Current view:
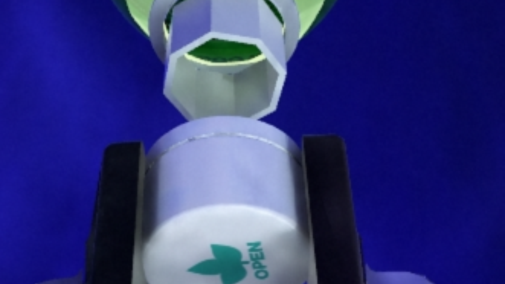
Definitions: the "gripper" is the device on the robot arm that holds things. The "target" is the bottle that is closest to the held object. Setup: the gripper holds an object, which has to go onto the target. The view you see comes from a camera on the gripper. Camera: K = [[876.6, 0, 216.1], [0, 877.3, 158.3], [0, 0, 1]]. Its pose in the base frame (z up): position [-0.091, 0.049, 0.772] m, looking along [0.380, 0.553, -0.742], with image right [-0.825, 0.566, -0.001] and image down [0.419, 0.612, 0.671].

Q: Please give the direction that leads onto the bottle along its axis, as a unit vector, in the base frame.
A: [0.00, 0.00, -1.00]
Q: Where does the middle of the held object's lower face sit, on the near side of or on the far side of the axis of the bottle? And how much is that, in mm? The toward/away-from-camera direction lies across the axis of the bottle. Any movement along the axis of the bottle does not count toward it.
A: far side, 4.4 mm
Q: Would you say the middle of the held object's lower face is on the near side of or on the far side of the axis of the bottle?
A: far side
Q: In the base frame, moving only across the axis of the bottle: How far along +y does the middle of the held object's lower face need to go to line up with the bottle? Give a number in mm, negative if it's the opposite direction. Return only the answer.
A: -3.6
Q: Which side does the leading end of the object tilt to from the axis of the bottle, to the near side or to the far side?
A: near side
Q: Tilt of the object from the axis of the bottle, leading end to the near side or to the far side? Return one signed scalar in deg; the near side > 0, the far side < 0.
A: 4.6
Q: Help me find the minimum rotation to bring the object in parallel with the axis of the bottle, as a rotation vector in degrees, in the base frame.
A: [4, -2, 0]
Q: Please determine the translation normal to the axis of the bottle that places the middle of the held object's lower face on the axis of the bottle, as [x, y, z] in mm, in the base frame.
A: [-2.5, -3.6, 0.0]
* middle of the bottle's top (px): [224, 83]
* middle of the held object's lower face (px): [224, 173]
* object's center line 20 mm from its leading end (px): [227, 262]
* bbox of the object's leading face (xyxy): [142, 114, 305, 224]
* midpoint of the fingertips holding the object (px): [225, 170]
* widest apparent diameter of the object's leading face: 163 px
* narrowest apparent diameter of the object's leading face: 110 px
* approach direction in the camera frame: [0.00, -0.67, 0.74]
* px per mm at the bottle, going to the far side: 4.1
